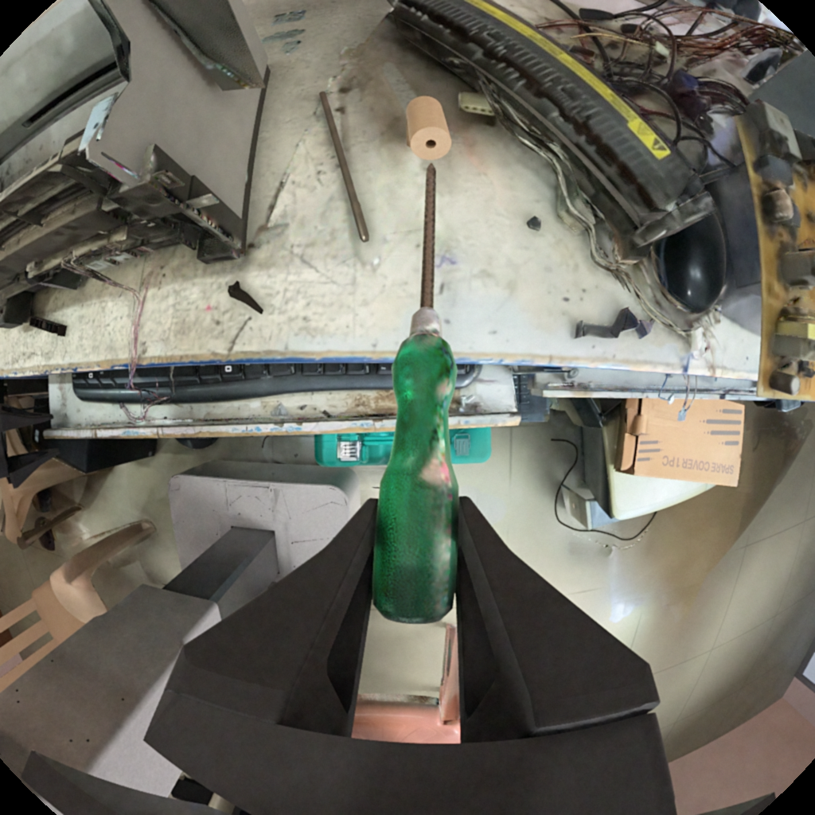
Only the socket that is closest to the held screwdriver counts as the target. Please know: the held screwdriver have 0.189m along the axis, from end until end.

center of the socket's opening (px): [430, 144]
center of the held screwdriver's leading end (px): [431, 164]
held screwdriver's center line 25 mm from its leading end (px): [430, 194]
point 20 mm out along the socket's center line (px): [434, 163]
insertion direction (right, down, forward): [-0.05, -0.94, 0.33]
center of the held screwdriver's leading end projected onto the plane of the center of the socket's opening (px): [427, 143]
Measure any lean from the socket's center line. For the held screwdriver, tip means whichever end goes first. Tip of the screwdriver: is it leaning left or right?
Right.
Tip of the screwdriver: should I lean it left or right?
Left.
